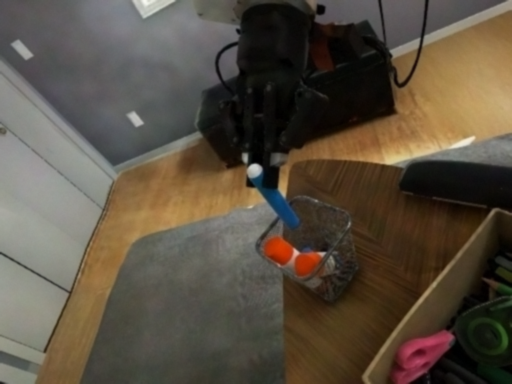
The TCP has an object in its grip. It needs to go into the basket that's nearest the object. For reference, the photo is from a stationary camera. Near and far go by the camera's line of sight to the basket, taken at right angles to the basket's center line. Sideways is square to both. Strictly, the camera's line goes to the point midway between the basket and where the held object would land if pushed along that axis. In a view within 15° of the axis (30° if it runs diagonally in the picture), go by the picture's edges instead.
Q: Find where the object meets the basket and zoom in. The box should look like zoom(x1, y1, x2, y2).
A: zoom(180, 170, 340, 330)
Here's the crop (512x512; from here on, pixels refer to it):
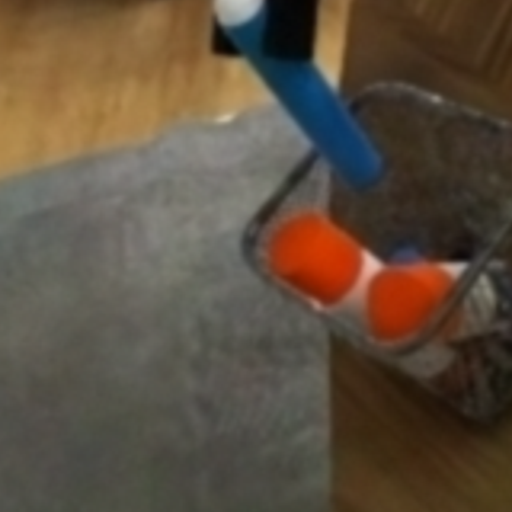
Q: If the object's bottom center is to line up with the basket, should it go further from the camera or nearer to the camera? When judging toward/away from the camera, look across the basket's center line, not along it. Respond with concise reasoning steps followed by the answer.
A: Bottom at (361, 171), basket at (384, 203)
Gap along the axis ≈ 2.7 mm
Pushed straight in, it lands at (364, 175)
Its miss has a component of 34.3 px further from the camera
Scale that way ≈ 2.0 px/mm
Offset = 34.3 / 2.0 = 17.2 mm
Answer: nearer
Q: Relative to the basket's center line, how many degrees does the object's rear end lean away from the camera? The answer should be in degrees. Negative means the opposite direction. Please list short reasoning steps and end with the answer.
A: Bottom at (361, 171)
50 mm back along its center line: (304, 93)
If it were straight, that would be at (306, 93)
The difference has a component of 0.6 px further from the camera
At about 1.9 px/mm, that's 0.6 / 1.9 = 0.3 mm
Its rear end leans asin(0.3 / 50) = 0° that way
Answer: 0
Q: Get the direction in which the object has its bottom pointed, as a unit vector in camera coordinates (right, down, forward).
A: [0.48, 0.61, 0.63]
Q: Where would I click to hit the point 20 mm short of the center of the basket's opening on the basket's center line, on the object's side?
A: (363, 173)
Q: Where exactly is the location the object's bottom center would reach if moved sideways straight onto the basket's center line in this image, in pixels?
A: (381, 199)
